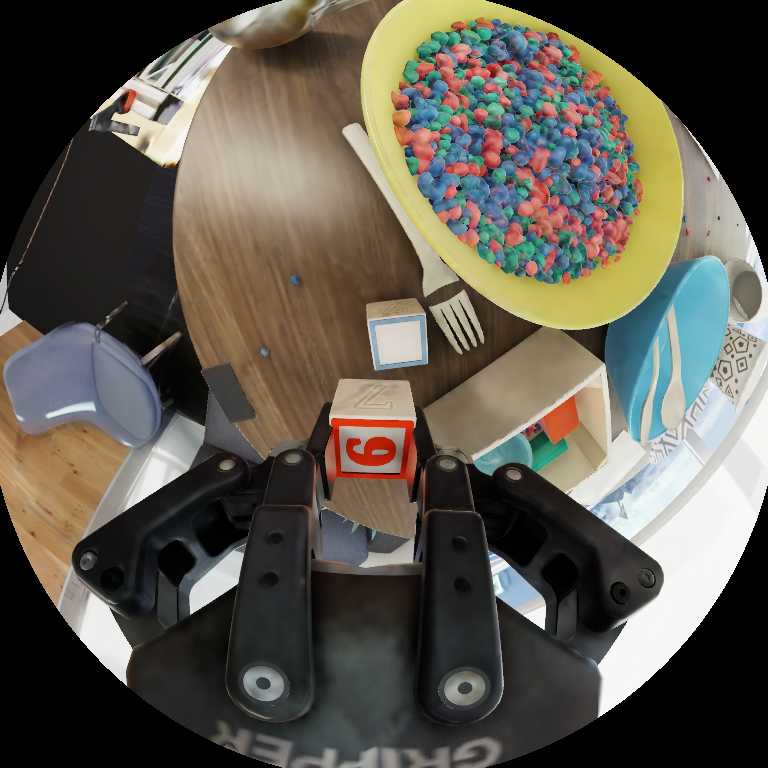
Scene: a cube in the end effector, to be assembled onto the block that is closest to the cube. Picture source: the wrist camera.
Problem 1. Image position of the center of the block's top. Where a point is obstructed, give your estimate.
(399, 343)
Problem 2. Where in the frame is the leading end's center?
(373, 408)
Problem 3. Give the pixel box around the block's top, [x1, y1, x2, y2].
[368, 314, 427, 371]
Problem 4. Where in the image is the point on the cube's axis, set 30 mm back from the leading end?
(371, 452)
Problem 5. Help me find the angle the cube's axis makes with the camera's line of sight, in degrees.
32°
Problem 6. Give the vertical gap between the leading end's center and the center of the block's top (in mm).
30 mm
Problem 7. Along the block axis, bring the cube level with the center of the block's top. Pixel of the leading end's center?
(370, 374)
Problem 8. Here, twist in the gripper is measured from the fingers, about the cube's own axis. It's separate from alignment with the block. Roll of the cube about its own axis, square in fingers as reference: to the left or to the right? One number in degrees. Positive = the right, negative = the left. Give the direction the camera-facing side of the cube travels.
0
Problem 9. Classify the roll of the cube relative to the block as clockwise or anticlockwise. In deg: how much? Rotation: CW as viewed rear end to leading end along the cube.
Clockwise, 9°
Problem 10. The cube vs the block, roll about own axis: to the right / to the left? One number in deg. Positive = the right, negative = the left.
9
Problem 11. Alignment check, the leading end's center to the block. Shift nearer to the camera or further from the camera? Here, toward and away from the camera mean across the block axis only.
Nearer
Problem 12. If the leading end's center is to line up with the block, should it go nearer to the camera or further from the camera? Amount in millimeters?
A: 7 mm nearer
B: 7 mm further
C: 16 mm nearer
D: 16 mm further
C
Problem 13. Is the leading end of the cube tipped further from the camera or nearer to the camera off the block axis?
Further
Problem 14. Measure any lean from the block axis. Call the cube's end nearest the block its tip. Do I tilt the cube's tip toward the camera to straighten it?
Yes.
